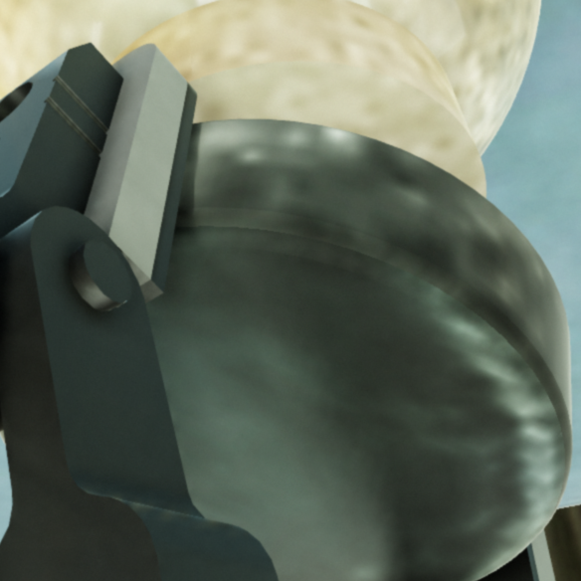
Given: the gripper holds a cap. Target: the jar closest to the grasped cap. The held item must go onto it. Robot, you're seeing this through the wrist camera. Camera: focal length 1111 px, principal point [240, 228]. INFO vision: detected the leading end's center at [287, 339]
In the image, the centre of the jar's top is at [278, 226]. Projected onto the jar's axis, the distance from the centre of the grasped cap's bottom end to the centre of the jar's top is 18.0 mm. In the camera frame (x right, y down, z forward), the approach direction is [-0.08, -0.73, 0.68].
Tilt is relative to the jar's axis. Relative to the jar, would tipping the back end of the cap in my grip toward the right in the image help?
Yes
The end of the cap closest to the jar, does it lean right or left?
It leans right.
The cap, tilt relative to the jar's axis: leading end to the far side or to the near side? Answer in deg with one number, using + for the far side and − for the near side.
7
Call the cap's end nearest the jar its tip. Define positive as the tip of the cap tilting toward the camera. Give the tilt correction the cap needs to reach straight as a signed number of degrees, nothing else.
7
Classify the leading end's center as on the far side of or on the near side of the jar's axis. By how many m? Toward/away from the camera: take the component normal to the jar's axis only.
0.000 m
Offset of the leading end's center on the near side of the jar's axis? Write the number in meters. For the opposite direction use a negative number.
0.000
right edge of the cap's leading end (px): [569, 356]
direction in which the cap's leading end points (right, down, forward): [0.20, -0.65, 0.73]
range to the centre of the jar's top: 14.4 cm
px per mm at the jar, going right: 7.7
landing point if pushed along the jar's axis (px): [272, 229]
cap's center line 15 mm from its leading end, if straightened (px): [302, 448]
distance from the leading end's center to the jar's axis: 0.001 m
